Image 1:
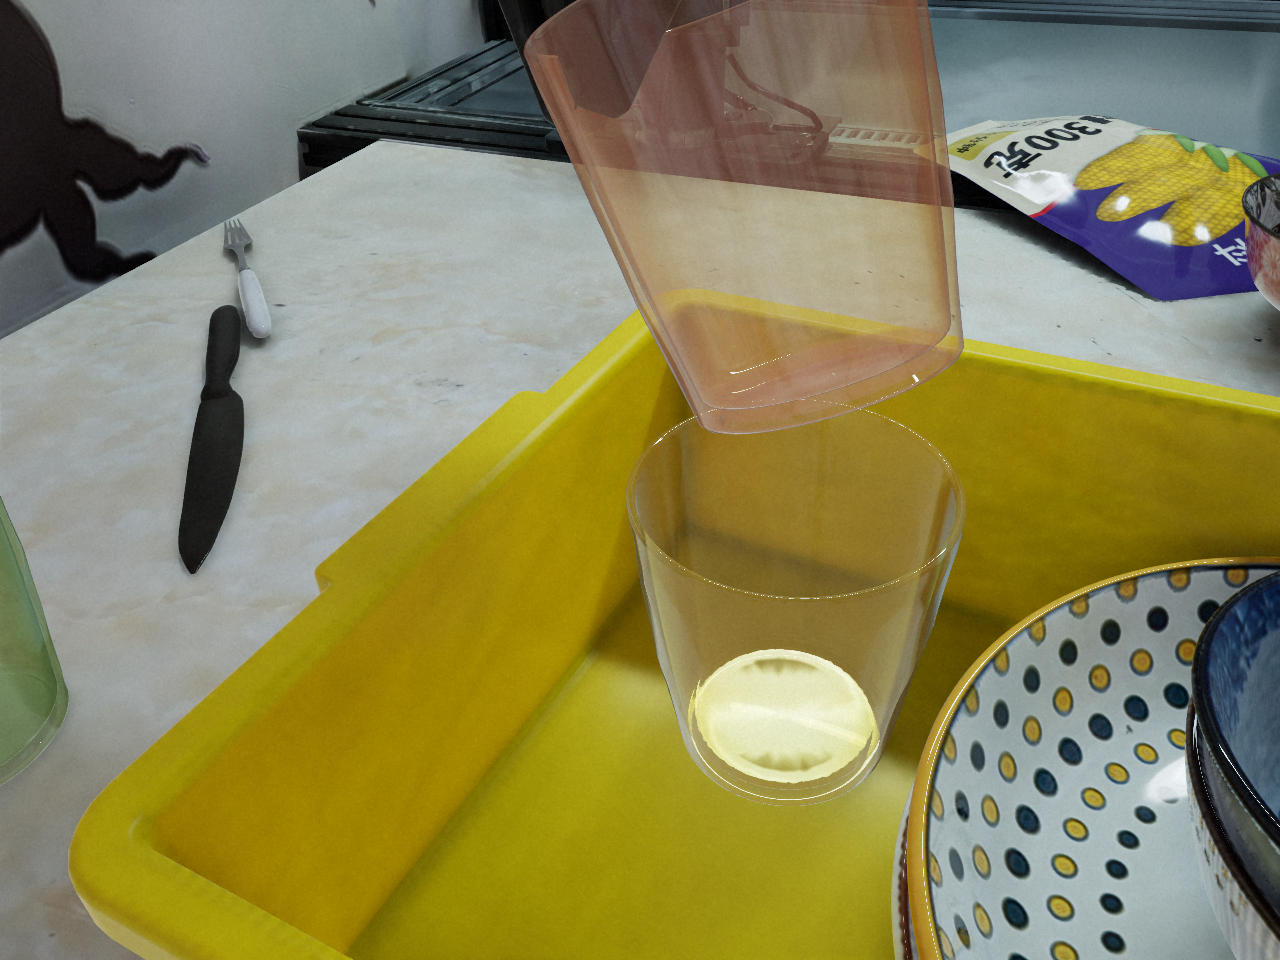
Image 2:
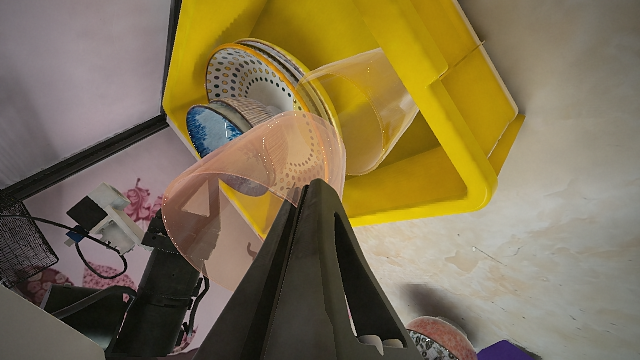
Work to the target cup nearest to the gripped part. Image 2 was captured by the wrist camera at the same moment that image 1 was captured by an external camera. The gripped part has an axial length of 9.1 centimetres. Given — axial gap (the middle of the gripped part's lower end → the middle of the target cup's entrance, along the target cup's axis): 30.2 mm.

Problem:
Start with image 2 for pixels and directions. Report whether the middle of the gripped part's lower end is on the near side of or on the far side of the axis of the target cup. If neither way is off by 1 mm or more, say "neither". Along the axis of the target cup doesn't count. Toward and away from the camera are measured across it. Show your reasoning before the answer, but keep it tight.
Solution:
Image 2: leading end at x=302, y=152, target cup at x=334, y=127
Image 1: leading end at x=828, y=387, target cup at x=792, y=486
Let g be the gap along the axis, d the offset away from image 2's camera, and s the offset downward in image 2
s ≈ 0.7 mm
In image 2 it looks 27.8 mm out along the axis: 0.76 g + 0.65 d = 27.8
In image 1 it looks 7.3 mm across the axis (right is positive): 0.95 d + 0.31 s = 7.3
Solving: g = 30.2 mm, d = 7.5 mm
So: far side
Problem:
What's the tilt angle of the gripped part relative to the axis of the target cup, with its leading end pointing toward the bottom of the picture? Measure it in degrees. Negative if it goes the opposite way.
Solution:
-12
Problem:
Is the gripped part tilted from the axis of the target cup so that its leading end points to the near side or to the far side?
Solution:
far side
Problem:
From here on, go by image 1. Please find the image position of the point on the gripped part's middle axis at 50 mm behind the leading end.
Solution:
x=766, y=173
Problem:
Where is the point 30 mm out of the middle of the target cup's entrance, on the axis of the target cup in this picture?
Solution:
x=796, y=384
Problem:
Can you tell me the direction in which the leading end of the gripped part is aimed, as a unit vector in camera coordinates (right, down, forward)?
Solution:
[0.32, 0.92, 0.24]
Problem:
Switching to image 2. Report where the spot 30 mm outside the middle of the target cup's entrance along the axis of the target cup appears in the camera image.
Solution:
x=307, y=147
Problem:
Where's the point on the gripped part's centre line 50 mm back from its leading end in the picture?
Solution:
x=275, y=194
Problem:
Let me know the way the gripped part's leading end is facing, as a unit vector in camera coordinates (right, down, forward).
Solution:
[0.26, -0.55, 0.79]
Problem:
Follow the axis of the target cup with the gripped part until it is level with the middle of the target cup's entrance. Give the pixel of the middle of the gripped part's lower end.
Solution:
x=329, y=132
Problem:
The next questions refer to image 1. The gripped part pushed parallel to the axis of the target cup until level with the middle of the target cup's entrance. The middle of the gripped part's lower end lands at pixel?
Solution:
x=821, y=491
